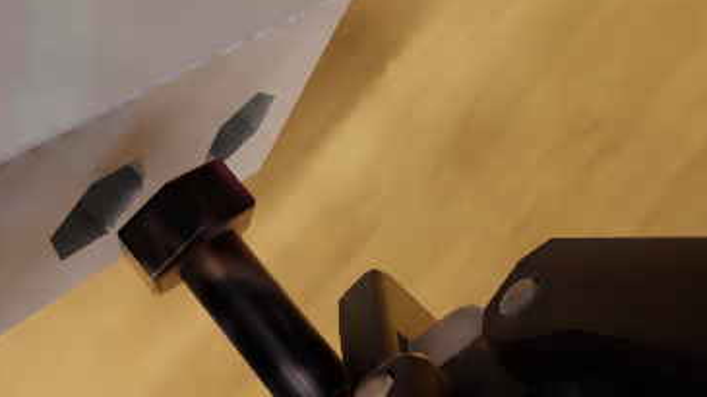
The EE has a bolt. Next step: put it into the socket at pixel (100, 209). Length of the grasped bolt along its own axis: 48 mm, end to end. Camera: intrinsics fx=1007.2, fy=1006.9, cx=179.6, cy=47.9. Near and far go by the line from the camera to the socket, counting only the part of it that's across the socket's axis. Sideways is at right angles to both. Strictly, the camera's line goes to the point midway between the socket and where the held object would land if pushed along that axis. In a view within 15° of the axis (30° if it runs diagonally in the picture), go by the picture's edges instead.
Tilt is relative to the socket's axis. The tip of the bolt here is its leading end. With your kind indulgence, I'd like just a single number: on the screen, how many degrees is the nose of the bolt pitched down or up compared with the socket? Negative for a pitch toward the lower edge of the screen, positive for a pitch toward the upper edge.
+7°

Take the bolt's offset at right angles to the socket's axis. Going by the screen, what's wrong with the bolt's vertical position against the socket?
It's high

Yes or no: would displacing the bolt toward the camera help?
No

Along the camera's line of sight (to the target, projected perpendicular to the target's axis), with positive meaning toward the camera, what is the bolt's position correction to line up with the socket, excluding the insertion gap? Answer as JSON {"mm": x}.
{"mm": -10.8}
